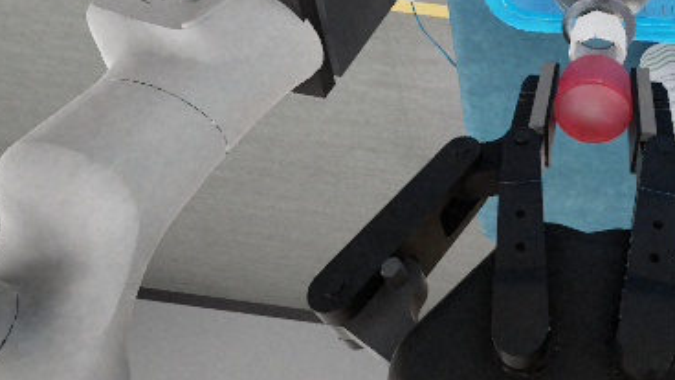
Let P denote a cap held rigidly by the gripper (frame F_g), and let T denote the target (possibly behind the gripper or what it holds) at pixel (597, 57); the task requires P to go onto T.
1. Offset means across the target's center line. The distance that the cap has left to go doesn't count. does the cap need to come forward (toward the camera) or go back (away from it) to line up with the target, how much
forward, 7 mm

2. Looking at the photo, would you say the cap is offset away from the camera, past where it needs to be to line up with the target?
Yes

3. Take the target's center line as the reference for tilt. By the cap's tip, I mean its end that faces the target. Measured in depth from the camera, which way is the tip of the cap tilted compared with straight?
Away from the camera
